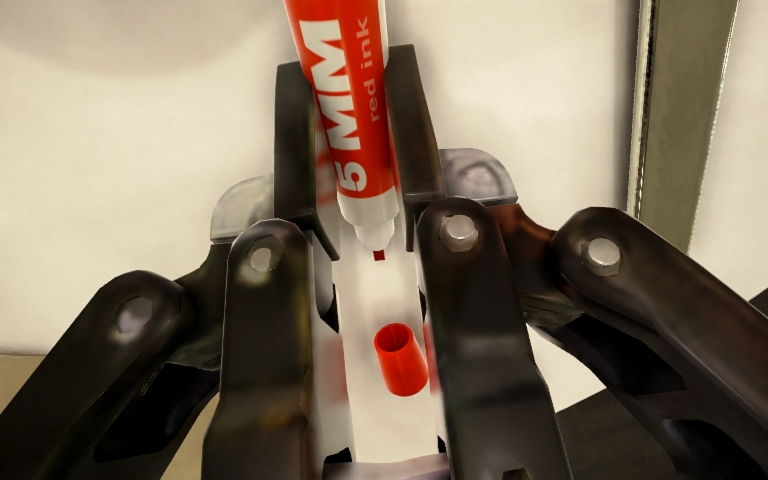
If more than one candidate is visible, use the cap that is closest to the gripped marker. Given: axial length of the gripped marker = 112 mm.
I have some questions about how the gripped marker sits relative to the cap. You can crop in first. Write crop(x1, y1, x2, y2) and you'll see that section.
crop(240, 130, 510, 400)
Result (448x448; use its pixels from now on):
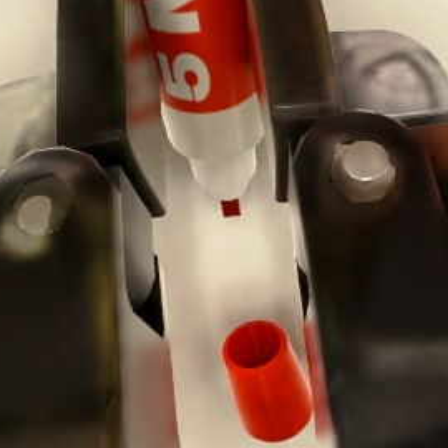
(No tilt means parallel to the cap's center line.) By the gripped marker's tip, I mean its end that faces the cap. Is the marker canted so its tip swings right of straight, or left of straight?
Left
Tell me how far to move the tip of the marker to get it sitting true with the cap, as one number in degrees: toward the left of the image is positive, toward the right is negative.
-5°
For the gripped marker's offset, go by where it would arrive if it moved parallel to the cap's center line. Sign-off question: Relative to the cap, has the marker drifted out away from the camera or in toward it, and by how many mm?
Out away from the camera, 1.2 mm
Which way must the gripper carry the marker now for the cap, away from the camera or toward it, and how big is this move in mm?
Toward the camera, 1.2 mm.
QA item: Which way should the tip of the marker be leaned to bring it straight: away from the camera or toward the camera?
The tip should be leaned 14° toward the camera.
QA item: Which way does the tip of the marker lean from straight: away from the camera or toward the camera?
The tip leans 14° away from the camera.
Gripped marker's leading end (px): [231, 210]
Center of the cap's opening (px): [254, 345]
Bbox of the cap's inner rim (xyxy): [227, 324, 280, 368]
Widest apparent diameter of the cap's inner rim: 55 px
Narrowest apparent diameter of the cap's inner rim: 42 px
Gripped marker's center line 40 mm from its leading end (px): [199, 29]
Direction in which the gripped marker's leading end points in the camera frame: [0.10, 0.67, 0.73]
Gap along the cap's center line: 35.8 mm
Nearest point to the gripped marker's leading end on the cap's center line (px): [209, 222]
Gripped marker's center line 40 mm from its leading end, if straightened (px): [165, 8]
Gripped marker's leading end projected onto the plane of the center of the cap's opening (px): [272, 334]
